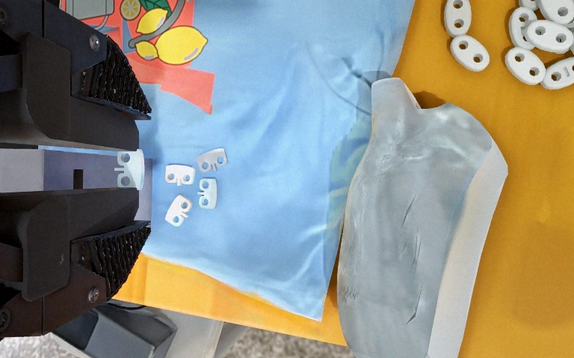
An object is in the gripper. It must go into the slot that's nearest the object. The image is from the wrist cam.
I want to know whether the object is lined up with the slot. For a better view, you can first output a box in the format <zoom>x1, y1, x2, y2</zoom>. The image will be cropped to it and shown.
<zoom>10, 90, 170, 250</zoom>
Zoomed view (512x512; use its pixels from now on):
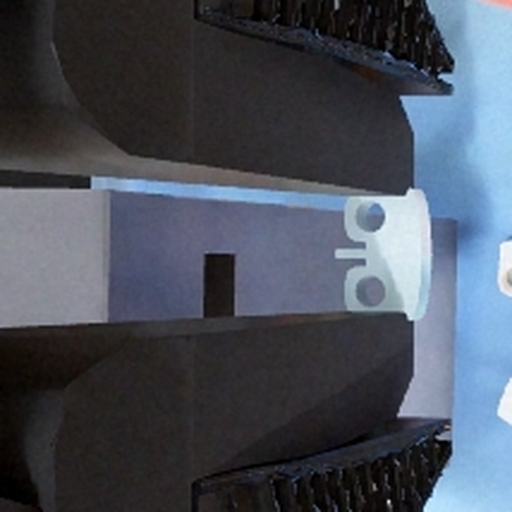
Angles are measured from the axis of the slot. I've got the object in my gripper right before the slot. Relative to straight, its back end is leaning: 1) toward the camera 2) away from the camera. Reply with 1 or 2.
2
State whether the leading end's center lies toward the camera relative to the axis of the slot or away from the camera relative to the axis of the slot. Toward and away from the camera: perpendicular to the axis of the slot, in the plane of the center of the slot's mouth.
Toward
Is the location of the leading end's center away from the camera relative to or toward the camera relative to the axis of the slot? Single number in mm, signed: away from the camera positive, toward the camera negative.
-8
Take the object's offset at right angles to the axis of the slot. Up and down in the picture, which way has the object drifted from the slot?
Up
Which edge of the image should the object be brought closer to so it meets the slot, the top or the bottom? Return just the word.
bottom
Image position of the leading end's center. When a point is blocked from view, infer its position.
(341, 253)
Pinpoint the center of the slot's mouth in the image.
(218, 326)
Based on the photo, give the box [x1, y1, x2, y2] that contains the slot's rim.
[201, 253, 235, 400]
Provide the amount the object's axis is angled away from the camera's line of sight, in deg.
63
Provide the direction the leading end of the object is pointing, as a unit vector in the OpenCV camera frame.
[-0.99, -0.01, 0.11]
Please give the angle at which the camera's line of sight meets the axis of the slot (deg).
52
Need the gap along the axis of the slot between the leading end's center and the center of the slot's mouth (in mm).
25
